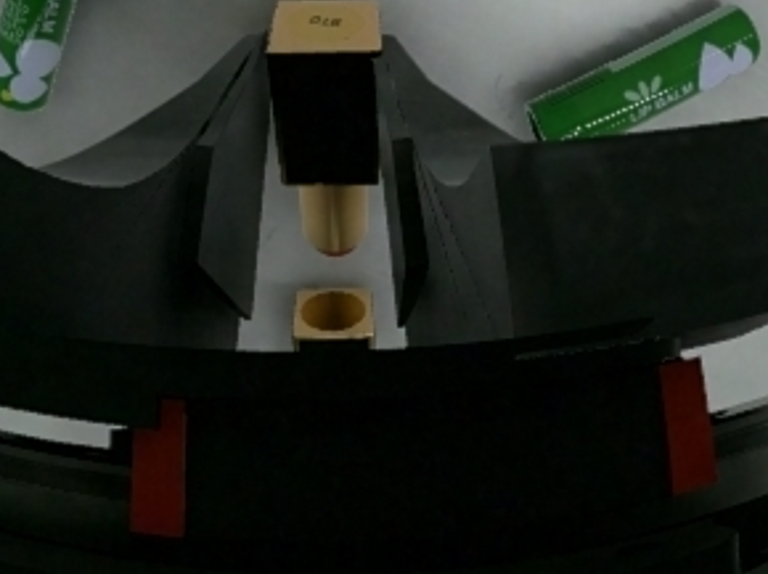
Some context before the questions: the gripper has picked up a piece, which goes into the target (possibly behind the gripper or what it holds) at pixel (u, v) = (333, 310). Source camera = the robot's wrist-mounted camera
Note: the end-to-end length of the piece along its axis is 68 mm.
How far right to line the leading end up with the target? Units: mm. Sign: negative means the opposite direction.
-2

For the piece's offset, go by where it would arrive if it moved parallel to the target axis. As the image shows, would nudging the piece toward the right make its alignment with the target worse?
Yes
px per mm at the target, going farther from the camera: 2.1

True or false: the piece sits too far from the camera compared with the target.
False
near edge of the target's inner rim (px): x=334, y=331

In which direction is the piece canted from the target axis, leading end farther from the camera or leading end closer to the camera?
farther
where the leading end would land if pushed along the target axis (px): x=340, y=316

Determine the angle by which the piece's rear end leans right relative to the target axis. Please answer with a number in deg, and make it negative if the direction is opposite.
0.3
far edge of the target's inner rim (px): x=331, y=291
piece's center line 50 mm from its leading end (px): x=328, y=92
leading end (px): x=335, y=241
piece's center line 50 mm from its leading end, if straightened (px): x=325, y=68
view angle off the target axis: 50.5°
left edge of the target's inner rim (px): x=300, y=312
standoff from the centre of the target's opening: 27 mm
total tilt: 14.8°
